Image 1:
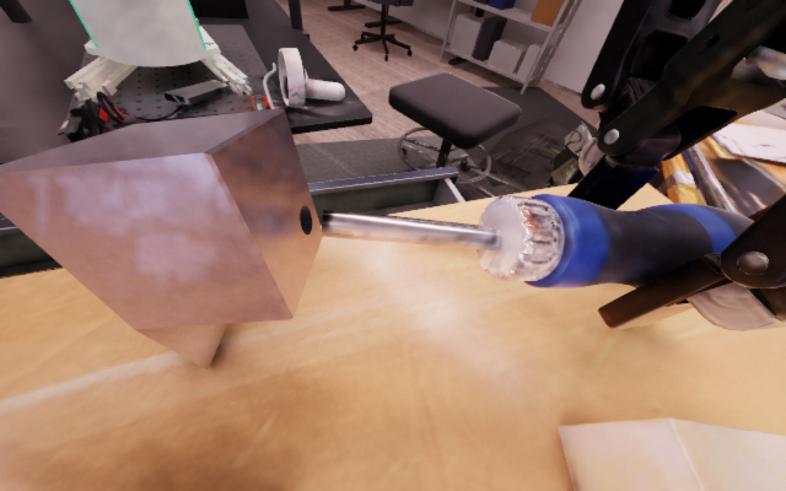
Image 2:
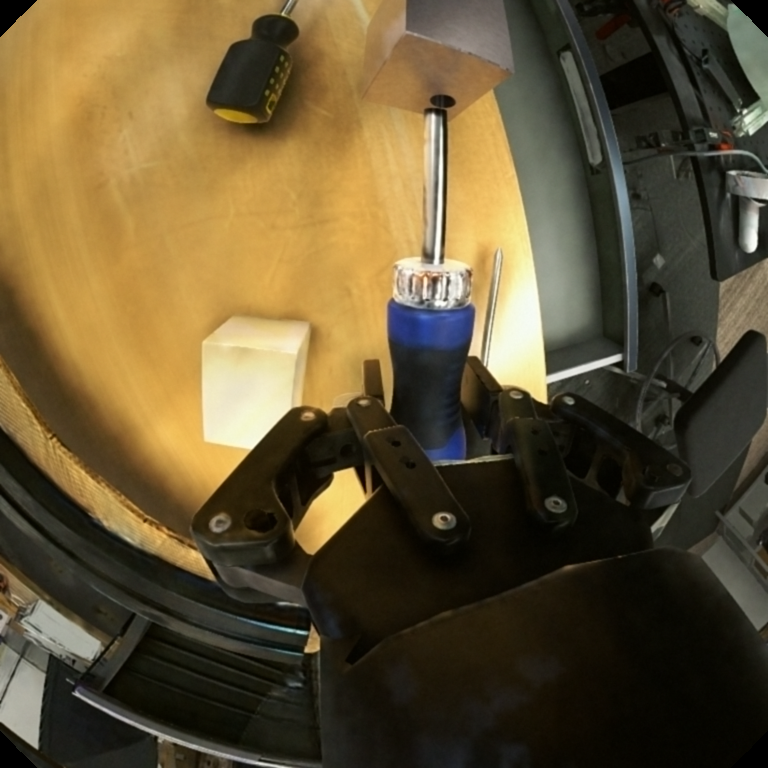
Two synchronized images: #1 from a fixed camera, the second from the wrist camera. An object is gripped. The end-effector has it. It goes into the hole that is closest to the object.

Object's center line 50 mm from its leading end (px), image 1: [478, 236]
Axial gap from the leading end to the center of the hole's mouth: 6 mm
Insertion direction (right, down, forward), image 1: [-1.00, 0.08, 0.05]
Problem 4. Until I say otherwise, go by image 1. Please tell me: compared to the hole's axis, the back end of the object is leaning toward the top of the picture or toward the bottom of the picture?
Down
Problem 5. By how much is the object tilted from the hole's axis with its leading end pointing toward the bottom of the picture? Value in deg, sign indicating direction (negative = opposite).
-10
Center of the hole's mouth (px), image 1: [306, 220]
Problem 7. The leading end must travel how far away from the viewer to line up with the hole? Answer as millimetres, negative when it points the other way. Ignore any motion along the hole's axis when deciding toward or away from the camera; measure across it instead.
3
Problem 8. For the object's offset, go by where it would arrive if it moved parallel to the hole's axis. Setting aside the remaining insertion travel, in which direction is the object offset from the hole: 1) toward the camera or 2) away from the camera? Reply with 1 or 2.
1
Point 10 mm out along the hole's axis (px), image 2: [443, 123]
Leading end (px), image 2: [435, 110]
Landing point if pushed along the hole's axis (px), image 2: [435, 98]
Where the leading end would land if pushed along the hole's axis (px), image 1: [302, 224]
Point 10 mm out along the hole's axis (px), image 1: [339, 217]
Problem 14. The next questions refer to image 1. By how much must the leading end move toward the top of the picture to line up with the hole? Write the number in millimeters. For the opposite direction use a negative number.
1
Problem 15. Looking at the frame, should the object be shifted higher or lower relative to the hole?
Higher
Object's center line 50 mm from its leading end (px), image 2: [433, 245]
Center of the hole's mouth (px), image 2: [442, 101]
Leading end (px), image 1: [322, 222]
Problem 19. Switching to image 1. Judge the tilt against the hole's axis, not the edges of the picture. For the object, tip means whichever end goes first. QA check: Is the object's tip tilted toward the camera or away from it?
The tip is tilted 16° toward the camera.
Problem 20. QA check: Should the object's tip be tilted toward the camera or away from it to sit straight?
The tip should be tilted 16° away from the camera.
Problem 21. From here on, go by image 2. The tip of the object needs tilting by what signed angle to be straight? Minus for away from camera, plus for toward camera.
-19°
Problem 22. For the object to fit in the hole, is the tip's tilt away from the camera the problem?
No
